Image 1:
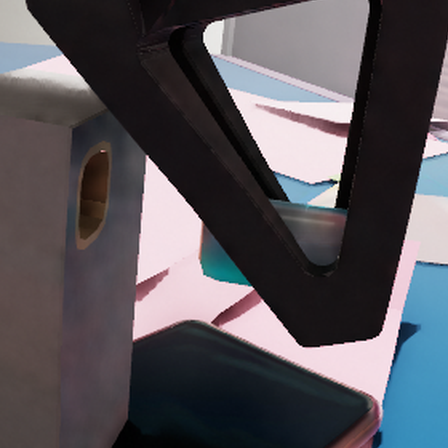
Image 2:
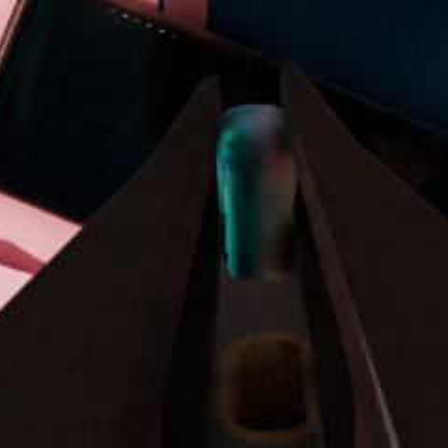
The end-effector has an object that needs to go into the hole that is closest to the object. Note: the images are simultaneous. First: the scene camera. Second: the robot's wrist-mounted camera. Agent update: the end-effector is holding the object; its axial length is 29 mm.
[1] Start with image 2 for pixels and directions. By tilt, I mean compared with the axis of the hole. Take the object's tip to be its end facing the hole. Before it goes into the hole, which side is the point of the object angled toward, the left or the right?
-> It's angled toward the left.
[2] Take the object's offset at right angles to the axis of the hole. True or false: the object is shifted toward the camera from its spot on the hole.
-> False
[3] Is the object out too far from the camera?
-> Yes
